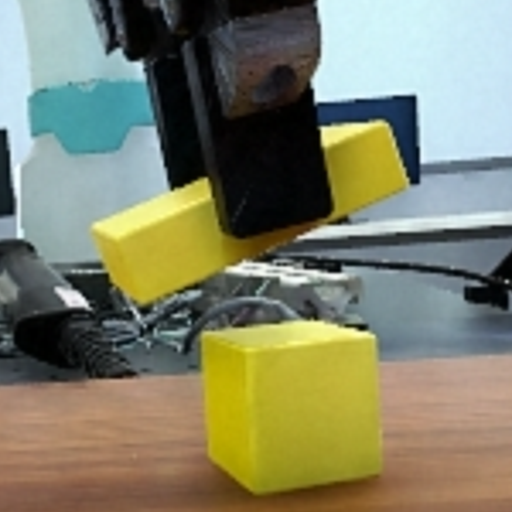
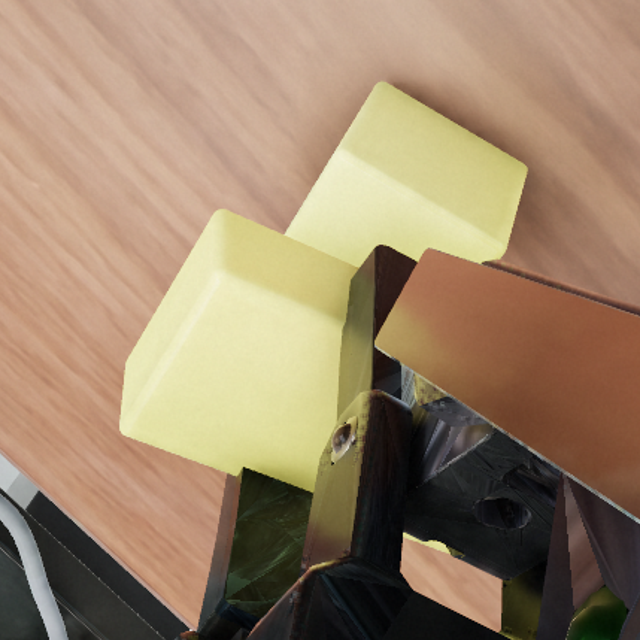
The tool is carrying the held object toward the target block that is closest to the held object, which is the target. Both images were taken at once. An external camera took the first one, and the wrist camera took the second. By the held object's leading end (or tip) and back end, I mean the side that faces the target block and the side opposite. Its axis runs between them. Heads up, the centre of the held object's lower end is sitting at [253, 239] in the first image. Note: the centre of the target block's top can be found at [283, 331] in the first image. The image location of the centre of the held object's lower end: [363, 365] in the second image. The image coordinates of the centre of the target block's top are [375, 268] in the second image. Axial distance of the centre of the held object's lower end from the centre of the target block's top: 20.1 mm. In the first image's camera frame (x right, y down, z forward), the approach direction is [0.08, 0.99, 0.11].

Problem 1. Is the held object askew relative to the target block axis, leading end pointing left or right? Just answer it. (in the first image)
Right
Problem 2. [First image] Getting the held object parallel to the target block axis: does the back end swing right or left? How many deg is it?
Right, 15 deg
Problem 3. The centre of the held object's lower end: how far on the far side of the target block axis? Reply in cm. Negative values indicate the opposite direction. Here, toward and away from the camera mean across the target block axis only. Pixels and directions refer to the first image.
0.07
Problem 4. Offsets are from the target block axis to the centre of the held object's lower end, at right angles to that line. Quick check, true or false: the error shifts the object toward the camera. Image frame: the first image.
False
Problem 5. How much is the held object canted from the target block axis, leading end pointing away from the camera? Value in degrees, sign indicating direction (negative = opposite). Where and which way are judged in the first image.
12
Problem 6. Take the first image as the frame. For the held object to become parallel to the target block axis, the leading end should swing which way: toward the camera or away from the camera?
Toward
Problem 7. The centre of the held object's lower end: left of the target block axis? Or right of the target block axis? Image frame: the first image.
Left
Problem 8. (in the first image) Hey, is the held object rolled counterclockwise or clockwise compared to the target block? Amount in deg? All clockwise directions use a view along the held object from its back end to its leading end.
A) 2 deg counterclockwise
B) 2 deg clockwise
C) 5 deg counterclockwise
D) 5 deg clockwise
B
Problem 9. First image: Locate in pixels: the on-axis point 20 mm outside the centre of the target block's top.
[278, 238]
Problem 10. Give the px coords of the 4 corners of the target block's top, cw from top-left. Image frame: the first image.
[197, 331], [316, 318], [381, 332], [243, 348]
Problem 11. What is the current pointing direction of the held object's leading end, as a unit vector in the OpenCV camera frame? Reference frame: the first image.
[0.36, 0.90, 0.24]
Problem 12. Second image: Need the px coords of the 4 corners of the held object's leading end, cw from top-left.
[217, 202], [598, 368], [484, 501], [123, 362]
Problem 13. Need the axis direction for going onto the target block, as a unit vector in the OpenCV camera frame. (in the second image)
[0.28, -0.50, 0.82]
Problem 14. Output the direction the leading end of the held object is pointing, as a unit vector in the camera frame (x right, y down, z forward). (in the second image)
[-0.04, -0.58, 0.81]
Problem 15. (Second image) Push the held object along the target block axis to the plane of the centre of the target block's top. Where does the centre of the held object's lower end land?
[392, 295]
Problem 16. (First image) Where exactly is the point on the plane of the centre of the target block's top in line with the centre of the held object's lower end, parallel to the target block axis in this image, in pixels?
[259, 332]
